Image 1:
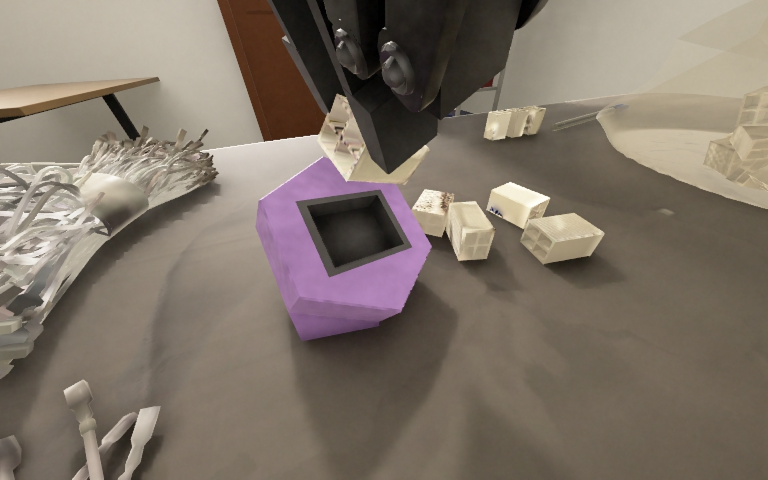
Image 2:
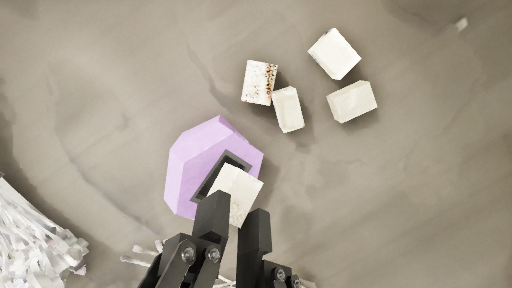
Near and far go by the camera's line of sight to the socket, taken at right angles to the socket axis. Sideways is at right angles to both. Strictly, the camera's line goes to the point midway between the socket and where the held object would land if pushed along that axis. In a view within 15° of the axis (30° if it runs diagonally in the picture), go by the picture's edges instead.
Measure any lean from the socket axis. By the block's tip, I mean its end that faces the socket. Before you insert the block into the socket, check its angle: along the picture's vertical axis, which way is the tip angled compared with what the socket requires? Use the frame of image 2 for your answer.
Down
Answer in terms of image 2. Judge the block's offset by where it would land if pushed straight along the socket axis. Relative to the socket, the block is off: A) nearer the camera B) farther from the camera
A
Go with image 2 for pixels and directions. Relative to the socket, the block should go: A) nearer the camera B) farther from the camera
B
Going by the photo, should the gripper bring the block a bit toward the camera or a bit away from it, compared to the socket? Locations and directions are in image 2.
A bit away from the camera, 11.9 mm.
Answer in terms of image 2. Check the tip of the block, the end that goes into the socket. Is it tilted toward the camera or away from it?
Away from it
